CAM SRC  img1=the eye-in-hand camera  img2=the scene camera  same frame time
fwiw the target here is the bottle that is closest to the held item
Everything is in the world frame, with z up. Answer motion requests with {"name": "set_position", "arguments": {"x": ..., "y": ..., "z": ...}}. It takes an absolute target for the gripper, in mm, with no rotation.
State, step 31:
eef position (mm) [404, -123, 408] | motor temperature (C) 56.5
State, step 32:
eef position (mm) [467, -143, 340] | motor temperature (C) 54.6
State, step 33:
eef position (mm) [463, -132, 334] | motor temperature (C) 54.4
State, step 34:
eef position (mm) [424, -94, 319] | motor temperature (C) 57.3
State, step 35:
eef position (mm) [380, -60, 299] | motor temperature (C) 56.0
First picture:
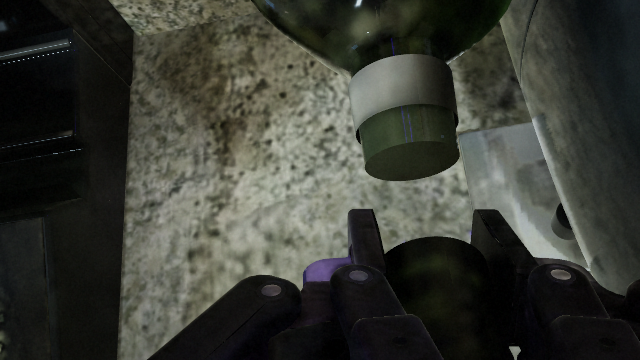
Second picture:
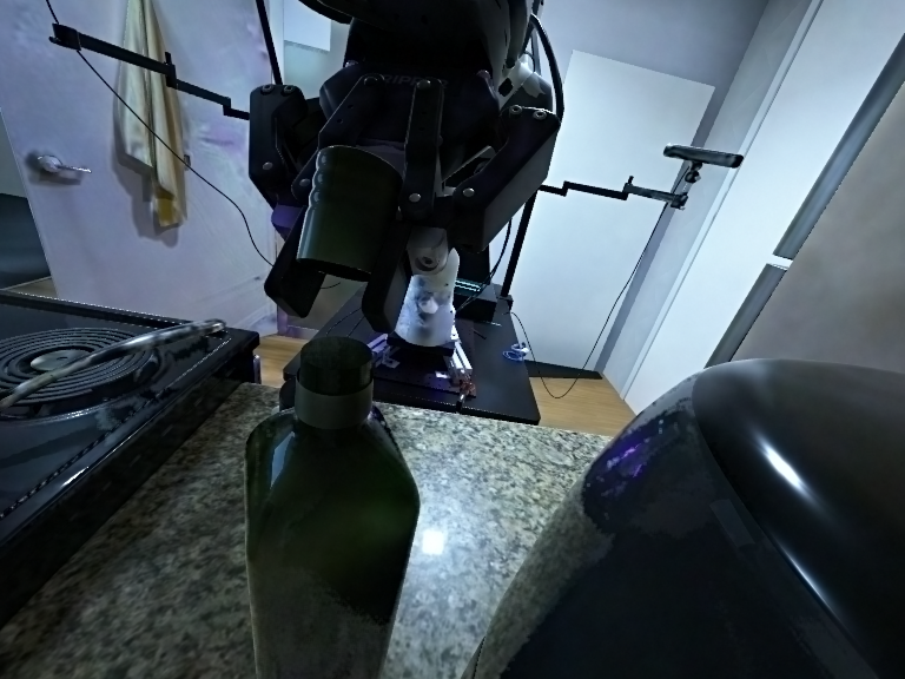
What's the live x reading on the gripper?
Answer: 380 mm
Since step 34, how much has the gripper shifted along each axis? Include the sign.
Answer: [-44, 34, -20]
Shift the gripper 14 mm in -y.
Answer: {"name": "set_position", "arguments": {"x": 380, "y": -74, "z": 299}}
